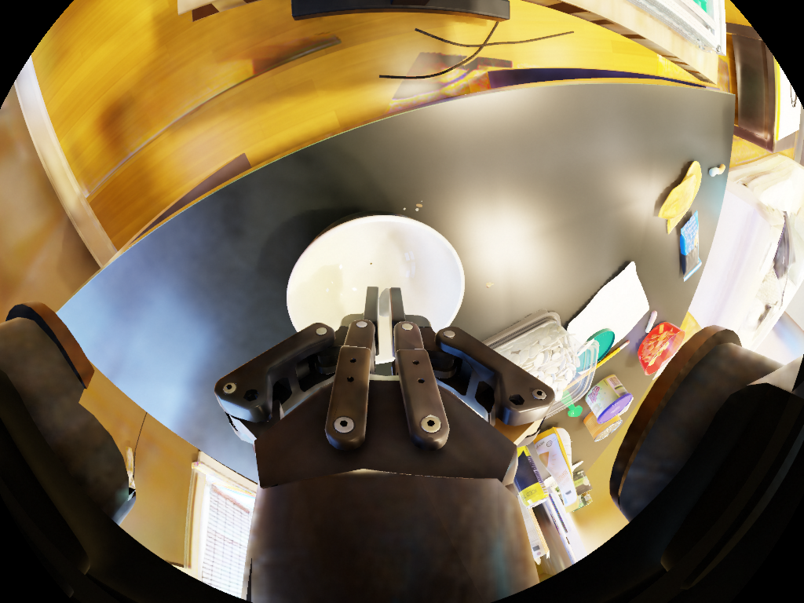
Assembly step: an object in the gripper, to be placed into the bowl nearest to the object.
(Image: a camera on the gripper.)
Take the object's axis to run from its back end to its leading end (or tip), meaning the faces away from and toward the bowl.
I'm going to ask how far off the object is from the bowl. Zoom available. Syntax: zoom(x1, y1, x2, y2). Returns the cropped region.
zoom(230, 120, 560, 450)
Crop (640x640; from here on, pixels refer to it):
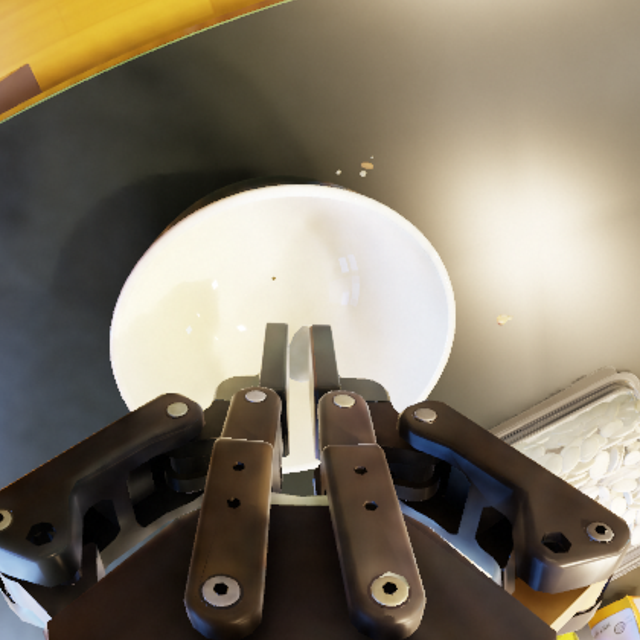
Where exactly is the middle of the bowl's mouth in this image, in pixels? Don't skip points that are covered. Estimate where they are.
(289, 355)
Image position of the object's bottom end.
(304, 351)
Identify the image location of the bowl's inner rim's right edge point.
(449, 312)
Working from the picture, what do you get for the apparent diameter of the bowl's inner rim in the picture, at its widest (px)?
334
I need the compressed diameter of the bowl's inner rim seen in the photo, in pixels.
267
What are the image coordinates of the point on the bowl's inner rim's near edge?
(247, 203)
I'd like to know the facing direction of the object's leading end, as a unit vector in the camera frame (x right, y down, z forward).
[-0.13, -0.54, 0.83]
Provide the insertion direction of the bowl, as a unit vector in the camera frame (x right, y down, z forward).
[-0.21, -0.60, 0.77]
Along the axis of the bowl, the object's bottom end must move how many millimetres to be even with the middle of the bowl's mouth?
8.1 mm
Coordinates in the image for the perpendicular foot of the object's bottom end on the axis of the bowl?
(293, 371)
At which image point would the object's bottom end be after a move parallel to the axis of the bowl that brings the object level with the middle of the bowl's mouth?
(299, 336)
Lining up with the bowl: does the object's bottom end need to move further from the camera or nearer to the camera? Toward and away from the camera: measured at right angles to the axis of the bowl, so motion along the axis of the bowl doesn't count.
further
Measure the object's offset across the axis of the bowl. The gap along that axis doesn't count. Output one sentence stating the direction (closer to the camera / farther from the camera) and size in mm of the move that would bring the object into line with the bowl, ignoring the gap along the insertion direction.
Move it 6.4 mm farther from the camera.
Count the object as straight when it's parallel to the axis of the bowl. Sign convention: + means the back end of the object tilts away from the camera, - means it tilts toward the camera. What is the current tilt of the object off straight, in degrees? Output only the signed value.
-5
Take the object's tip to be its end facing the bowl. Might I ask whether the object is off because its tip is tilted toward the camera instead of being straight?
No
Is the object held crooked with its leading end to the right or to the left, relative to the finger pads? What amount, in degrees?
Unclear from this view: somewhere between 9° left and 31° right. A closer look or another angle would help.
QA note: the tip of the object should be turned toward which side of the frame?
Left
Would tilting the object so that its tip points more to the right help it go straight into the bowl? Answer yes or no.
no
